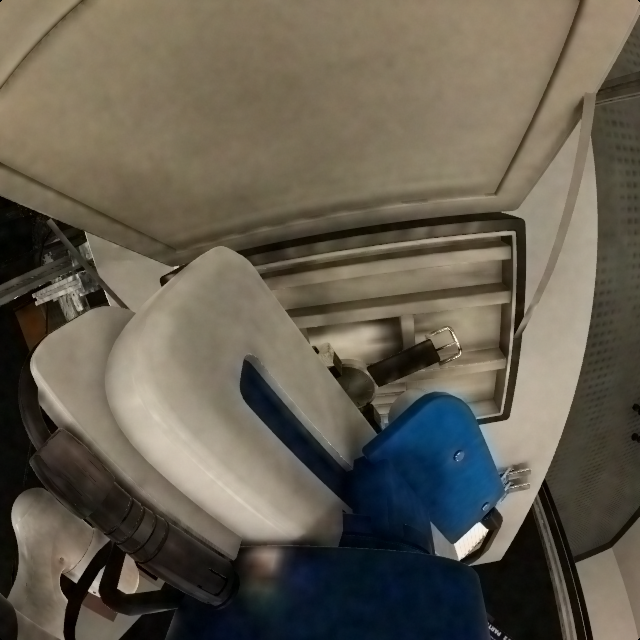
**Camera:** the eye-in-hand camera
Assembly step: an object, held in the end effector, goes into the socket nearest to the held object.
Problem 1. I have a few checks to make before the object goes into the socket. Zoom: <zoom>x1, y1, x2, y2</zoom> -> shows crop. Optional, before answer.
<zoom>280, 240, 470, 430</zoom>
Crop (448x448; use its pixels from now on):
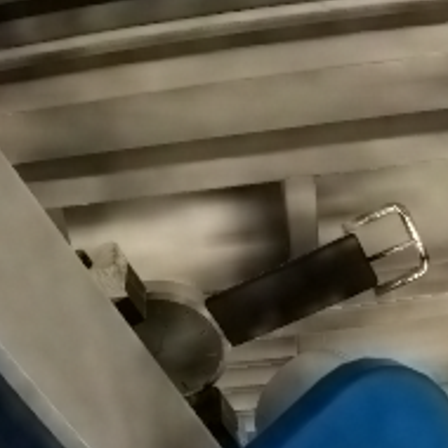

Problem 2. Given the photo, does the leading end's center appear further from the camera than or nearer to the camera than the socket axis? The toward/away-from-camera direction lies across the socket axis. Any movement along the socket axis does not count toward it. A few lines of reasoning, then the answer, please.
Leading end at (163, 332), socket at (173, 263)
Gap along the axis ≈ 31.3 mm
Pushed straight in, it lands at (170, 269)
Its miss has a component of 6.3 px further from the camera
Scale that way ≈ 2.94 px/mm
Offset = 6.3 / 2.94 = 2.1 mm
=> Further

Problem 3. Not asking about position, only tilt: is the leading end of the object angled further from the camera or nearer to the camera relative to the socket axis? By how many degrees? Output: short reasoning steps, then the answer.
Leading end at (163, 332)
10 mm back along its center line: (158, 356)
If it were straight, that would be at (160, 356)
The difference has a component of 0.6 px further from the camera
At about 3.19 px/mm, that's 0.6 / 3.19 = 0.2 mm
Its tail end leans asin(0.2 / 10) = 1° that way, so its leading end points nearer to the camera
=> Nearer, 1 deg

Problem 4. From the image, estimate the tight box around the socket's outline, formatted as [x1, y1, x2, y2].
[42, 180, 295, 334]
